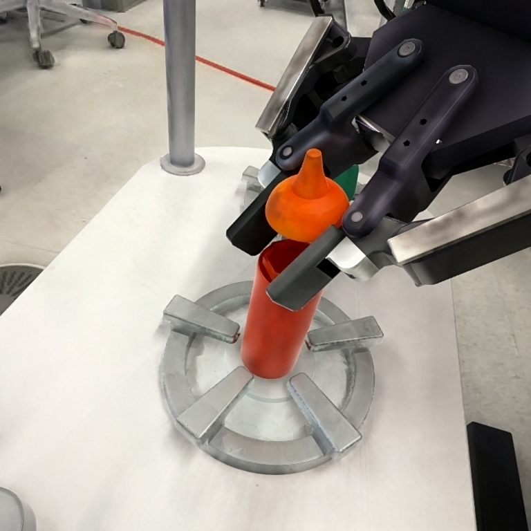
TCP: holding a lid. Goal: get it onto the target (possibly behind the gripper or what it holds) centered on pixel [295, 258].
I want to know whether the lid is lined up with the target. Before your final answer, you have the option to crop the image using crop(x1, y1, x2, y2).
crop(210, 90, 410, 290)
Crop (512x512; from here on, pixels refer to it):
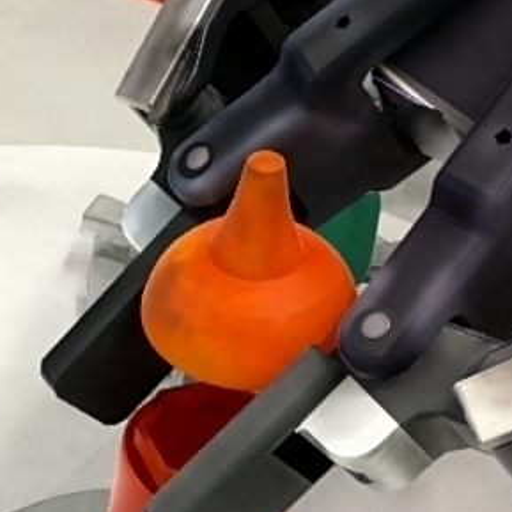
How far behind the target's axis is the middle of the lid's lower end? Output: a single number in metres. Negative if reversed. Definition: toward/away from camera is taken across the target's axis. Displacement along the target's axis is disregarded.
-0.0015
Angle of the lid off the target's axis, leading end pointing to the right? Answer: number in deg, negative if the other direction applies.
7
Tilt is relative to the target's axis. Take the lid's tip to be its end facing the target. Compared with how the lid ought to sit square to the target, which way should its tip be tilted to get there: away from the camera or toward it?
Toward it
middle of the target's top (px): (218, 433)
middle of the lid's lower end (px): (250, 313)
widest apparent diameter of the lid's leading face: 219 px
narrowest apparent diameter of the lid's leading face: 145 px
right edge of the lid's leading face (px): (361, 327)
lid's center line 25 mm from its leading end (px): (259, 181)
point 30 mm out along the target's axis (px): (247, 299)
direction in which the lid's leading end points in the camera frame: [0.02, 0.66, 0.75]
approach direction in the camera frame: [-0.11, 0.71, 0.70]
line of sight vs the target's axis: 47°
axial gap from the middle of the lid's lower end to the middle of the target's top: 0.0284 m
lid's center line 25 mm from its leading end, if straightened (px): (281, 175)
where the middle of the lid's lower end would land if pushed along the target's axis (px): (222, 439)
